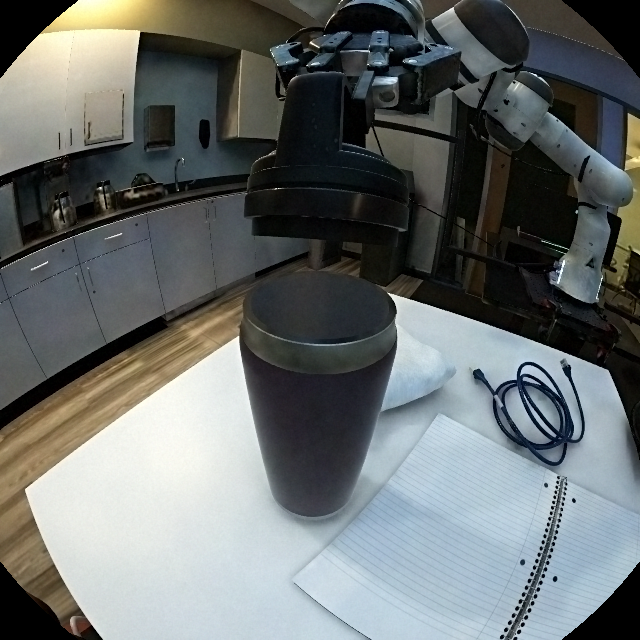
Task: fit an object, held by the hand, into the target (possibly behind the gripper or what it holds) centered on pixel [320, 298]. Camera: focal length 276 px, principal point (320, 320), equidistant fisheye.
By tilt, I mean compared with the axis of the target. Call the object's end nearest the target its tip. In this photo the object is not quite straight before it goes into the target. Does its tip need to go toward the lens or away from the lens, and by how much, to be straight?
Away from the lens, 14°
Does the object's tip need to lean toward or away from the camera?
It needs to lean away from the camera.
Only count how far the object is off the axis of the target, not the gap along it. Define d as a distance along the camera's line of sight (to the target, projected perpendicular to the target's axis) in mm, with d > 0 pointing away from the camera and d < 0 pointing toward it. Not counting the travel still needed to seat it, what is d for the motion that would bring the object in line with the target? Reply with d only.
-5
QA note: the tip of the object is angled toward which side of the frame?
Left
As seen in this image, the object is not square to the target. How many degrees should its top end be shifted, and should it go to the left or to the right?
2 degrees, to the left
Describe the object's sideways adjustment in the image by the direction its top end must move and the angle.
Left, 2°
